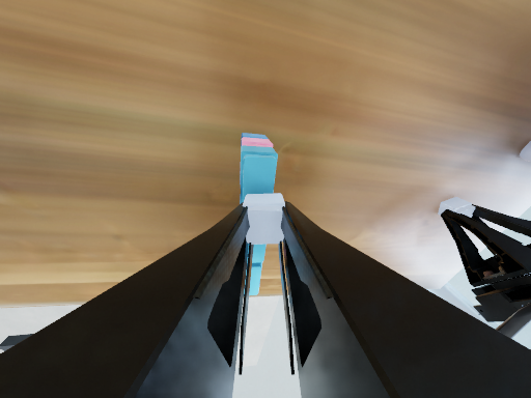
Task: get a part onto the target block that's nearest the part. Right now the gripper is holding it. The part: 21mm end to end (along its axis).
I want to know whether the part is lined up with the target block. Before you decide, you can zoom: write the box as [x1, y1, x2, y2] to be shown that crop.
[200, 120, 370, 290]
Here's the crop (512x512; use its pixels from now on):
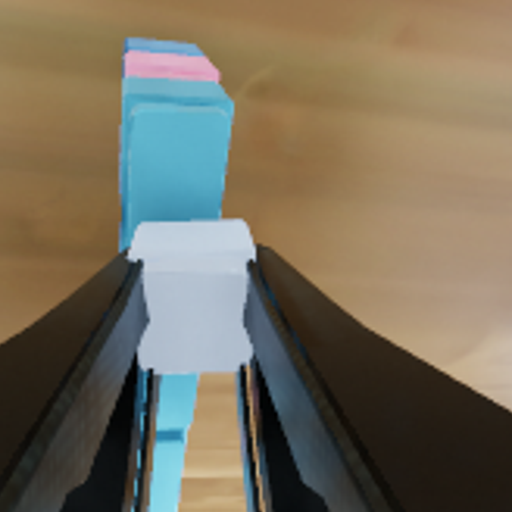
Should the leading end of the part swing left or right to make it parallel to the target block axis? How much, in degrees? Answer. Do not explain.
5° left
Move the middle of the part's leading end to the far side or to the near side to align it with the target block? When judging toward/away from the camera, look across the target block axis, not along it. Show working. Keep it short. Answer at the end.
Leading end at (193, 270), target block at (175, 210)
Gap along the axis ≈ 5.0 mm
Pushed straight on, it lands at (190, 256)
Its miss has a component of 48.4 px to the far side
Scale that way ≈ 4.47 px/mm
Offset = 48.4 / 4.47 = 10.8 mm
=> Near side
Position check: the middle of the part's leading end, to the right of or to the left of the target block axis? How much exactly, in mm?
0.8 mm right
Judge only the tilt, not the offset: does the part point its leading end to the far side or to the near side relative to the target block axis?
Far side
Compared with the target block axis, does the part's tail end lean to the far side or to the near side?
Near side
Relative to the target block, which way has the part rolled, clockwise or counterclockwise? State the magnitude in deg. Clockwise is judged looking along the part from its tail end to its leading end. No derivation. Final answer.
6° counterclockwise
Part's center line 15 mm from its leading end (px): (193, 307)
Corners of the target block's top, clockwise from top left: (130, 108), (233, 113), (211, 291), (126, 292)
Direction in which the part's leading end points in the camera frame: [-0.01, -0.33, 0.94]
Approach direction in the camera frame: [-0.13, -0.49, 0.86]
